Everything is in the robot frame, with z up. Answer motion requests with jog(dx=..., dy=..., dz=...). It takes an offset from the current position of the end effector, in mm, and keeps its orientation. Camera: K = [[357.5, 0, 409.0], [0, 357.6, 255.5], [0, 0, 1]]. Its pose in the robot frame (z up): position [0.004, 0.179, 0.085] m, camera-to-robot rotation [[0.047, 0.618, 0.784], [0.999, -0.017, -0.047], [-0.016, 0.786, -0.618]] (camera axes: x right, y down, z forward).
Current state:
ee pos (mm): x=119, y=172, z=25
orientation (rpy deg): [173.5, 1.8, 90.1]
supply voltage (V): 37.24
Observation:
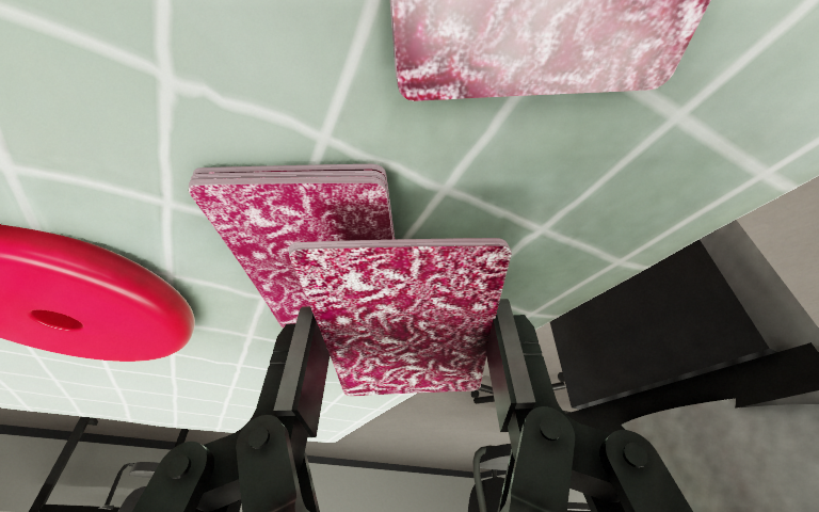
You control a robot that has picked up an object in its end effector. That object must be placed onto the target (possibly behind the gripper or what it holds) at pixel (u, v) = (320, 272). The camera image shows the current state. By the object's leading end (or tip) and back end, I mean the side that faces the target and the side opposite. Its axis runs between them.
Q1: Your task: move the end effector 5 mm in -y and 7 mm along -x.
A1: jog(dx=-7, dy=-5, dz=0)
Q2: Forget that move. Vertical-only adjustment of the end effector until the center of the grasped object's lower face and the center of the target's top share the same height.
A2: jog(dx=0, dy=0, dz=-21)
